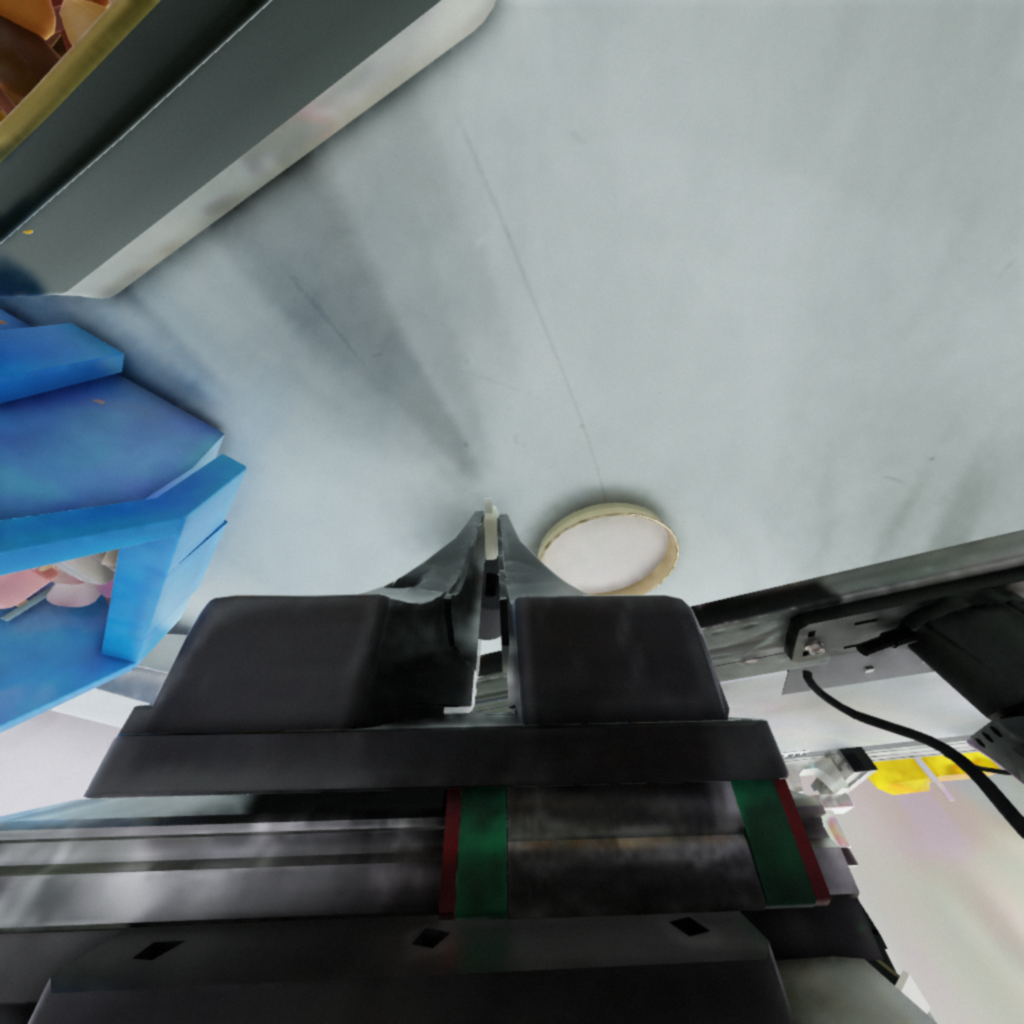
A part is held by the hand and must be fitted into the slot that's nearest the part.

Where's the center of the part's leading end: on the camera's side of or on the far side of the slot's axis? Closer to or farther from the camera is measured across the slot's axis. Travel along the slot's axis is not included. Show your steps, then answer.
Leading end at (492, 555), slot at (492, 584)
Gap along the axis ≈ 22.0 mm
Pushed straight in, it lands at (487, 581)
Its miss has a component of 1.8 px away from the camera
Scale that way ≈ 1.45 px/mm
Offset = 1.8 / 1.45 = 1.2 mm
Final answer: far side
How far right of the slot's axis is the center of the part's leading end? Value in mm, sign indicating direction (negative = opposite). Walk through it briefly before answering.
Leading end at (492, 555), slot at (492, 584)
Gap along the axis ≈ 22.0 mm
Pushed straight in, it lands at (487, 581)
Its miss has a component of 5.7 px left
Scale that way ≈ 1.78 px/mm
Offset = 5.7 / 1.78 = 3.2 mm
Final answer: -3.2
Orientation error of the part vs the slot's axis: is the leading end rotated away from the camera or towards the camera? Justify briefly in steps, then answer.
If it were straight, the part would be seen about 43° from end-on
It's seen about 51° from end-on
Its rear end leans 51 - 43 = 8° away from the camera, so its leading end points towards the camera
Final answer: towards
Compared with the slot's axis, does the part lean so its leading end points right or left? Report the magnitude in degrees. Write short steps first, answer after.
Leading end at (492, 555)
30 mm back along its center line: (490, 504)
If it were straight, that would be at (500, 510)
The difference has a component of 10.8 px left
At about 2.17 px/mm, that's 10.8 / 2.17 = 5.0 mm
Its rear end leans asin(5.0 / 30) = 10° that way, so its leading end points right
Final answer: 10° right
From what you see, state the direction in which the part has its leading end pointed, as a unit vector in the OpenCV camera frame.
[-0.01, 0.86, 0.51]
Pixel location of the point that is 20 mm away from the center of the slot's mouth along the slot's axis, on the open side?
(497, 560)
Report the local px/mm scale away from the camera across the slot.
1.5
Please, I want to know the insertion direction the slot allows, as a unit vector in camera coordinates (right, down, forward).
[-0.16, 0.77, 0.62]
